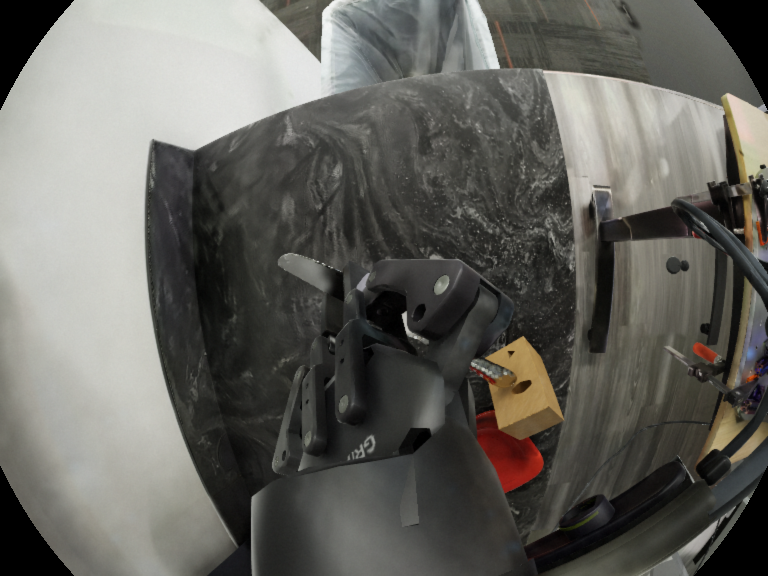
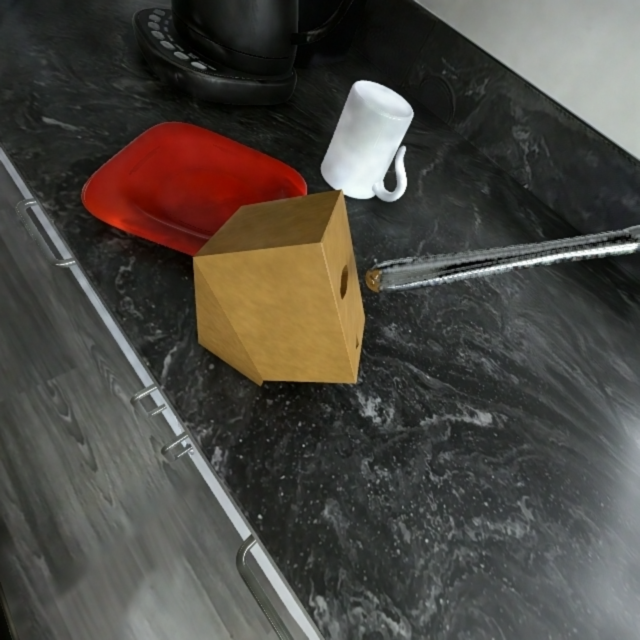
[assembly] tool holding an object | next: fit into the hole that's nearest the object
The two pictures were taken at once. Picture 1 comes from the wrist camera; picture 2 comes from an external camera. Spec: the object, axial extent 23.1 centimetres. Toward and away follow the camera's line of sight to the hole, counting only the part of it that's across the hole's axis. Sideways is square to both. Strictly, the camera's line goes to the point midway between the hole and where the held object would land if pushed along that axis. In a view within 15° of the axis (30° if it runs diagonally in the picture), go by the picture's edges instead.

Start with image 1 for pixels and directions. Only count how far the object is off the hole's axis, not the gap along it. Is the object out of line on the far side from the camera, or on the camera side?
On the far side from the camera, 5.9 mm.

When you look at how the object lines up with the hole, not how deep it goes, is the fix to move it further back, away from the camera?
No

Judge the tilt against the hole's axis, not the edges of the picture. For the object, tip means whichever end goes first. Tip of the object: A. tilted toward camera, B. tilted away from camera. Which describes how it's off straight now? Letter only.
A

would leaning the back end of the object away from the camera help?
no

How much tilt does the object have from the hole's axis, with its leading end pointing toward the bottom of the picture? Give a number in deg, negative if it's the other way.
-6

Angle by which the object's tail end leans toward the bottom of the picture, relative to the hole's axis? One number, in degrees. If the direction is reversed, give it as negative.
6

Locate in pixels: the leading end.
[511, 383]

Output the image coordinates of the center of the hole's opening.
[521, 387]

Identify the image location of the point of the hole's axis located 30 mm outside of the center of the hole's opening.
[509, 376]

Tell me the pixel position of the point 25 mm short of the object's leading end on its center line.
[498, 375]

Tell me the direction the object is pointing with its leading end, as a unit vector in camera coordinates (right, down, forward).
[0.78, 0.49, 0.39]

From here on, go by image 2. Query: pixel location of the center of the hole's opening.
[344, 281]

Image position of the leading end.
[365, 279]

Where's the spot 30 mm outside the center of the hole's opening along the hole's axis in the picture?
[409, 276]

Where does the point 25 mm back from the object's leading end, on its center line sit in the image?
[418, 271]

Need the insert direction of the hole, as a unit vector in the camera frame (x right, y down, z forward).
[-0.95, 0.03, 0.30]

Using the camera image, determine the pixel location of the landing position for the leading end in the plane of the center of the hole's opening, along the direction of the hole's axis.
[347, 281]

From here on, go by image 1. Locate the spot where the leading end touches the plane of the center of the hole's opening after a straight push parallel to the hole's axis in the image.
[515, 386]

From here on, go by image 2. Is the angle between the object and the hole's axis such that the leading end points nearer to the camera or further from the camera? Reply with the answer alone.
nearer

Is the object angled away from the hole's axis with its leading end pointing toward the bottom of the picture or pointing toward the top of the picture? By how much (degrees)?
5° down

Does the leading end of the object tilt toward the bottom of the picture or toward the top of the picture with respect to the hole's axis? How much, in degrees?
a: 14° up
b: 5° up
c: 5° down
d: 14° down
c

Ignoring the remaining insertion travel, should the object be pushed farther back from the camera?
No.
